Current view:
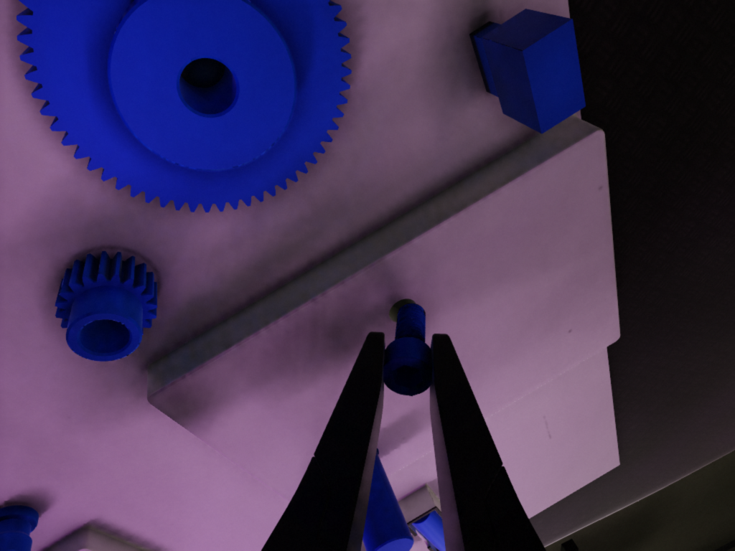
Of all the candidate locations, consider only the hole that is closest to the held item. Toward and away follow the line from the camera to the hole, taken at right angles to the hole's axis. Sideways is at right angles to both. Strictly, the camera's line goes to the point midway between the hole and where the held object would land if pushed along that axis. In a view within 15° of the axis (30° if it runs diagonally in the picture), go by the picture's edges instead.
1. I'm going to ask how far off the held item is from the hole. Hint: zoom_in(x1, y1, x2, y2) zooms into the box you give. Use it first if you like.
zoom_in(370, 220, 530, 380)
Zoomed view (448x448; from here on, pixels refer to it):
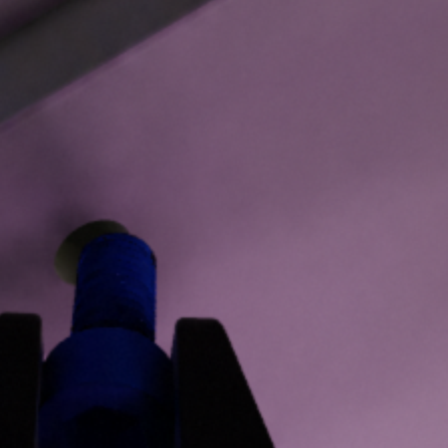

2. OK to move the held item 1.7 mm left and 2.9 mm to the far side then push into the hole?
Not yet. Tilt the held item's rear end 20 degrees right and 19 degrees to the far side, pivoting on its leading end. Then make that move, and guide it straight in.
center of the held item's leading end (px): (117, 262)
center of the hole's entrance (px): (93, 253)
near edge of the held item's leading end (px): (102, 230)
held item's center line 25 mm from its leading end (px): (103, 417)
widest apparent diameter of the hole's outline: 81 px
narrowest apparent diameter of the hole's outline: 56 px
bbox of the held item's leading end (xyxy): [78, 229, 156, 294]
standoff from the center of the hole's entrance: 5.7 mm
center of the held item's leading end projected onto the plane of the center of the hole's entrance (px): (96, 230)
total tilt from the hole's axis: 28 degrees
